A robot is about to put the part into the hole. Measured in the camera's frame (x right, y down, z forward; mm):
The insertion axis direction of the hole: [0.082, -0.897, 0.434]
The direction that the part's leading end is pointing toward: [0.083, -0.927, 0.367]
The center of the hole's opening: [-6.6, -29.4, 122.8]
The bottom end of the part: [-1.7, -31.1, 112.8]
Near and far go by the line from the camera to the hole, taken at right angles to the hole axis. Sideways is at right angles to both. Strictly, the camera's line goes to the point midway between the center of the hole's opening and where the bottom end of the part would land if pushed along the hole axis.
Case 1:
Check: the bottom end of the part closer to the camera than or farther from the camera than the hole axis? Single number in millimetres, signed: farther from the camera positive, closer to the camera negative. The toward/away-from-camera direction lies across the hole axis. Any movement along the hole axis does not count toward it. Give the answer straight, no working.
-10.3
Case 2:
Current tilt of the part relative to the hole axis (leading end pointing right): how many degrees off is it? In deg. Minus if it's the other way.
0
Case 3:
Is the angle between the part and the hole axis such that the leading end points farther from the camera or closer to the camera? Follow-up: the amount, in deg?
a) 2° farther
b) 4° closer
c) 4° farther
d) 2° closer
b
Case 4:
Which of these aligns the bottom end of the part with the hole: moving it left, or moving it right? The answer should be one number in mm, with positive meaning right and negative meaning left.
-4.0
